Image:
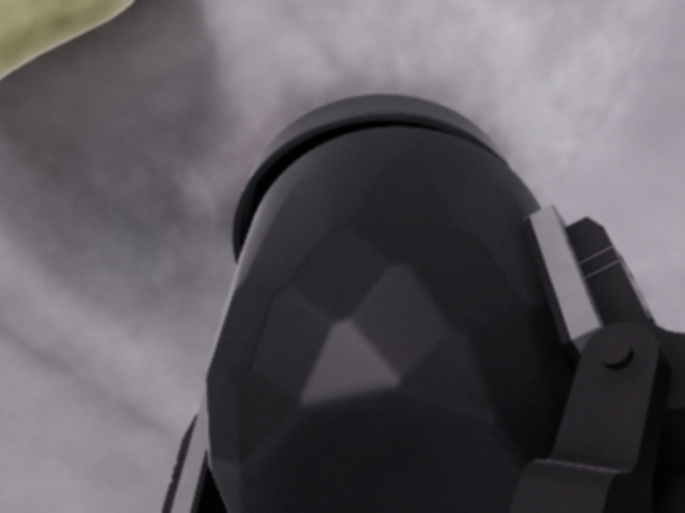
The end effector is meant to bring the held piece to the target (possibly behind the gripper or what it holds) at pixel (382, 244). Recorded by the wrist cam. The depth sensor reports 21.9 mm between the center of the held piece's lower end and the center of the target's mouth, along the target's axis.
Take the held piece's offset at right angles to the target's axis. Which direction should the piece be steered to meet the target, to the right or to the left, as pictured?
It should be steered to the left.
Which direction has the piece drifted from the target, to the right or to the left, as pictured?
It has drifted to the right.
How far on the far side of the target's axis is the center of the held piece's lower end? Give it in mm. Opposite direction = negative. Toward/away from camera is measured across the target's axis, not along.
-9.9
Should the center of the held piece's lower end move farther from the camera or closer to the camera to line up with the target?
Farther
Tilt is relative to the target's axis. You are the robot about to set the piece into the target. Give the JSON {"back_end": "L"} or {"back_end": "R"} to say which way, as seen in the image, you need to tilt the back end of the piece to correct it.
{"back_end": "R"}
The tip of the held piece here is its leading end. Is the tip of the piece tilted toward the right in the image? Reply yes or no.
yes
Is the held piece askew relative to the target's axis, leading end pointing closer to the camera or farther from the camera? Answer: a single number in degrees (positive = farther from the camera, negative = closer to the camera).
8
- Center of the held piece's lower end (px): [399, 269]
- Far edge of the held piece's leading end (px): [406, 397]
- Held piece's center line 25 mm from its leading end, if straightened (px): [406, 350]
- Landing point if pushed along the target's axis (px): [395, 213]
